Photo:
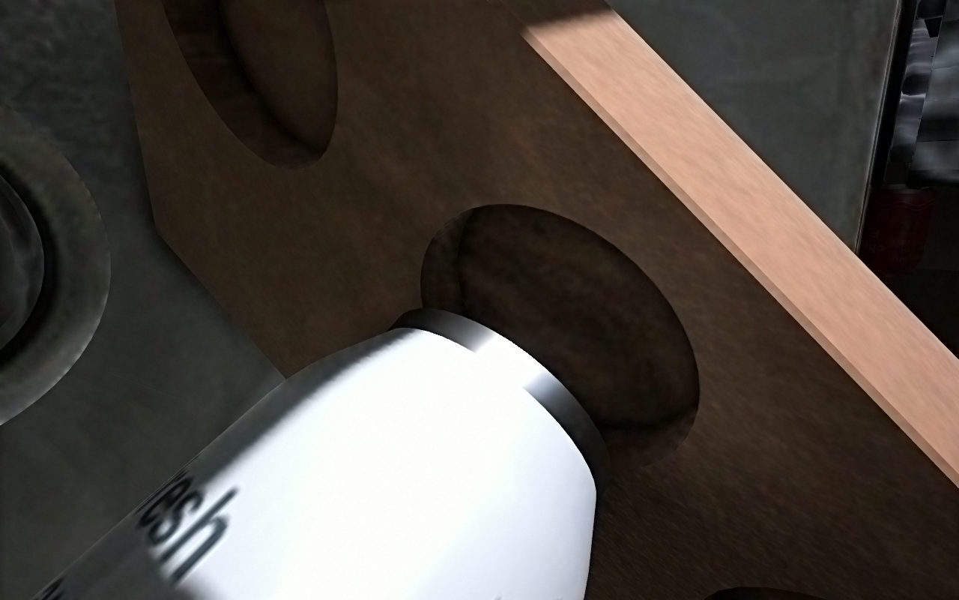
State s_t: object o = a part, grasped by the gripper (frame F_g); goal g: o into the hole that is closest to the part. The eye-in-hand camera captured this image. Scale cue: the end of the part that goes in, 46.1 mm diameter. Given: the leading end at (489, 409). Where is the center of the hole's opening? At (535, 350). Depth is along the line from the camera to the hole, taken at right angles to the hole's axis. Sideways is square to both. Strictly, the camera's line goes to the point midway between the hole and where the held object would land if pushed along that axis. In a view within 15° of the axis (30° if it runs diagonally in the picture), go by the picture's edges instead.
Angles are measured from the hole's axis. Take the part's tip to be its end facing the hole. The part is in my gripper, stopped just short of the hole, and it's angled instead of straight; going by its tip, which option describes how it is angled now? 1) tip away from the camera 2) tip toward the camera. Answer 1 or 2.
2

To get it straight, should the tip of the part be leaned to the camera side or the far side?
Lean it 7° to the far side.

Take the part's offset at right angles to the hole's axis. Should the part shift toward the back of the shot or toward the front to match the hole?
Toward the front

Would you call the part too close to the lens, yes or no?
No

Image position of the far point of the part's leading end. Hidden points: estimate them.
(460, 439)

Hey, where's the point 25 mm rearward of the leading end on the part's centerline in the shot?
(383, 546)

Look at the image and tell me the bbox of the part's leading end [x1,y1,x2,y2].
[392, 308, 611, 498]

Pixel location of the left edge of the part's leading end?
(393, 328)

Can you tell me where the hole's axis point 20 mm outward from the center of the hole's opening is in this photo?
(454, 439)

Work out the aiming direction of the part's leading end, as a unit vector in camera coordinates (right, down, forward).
[0.58, -0.61, 0.54]

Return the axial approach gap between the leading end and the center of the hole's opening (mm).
7 mm

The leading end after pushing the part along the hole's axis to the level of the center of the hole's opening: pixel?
(512, 384)
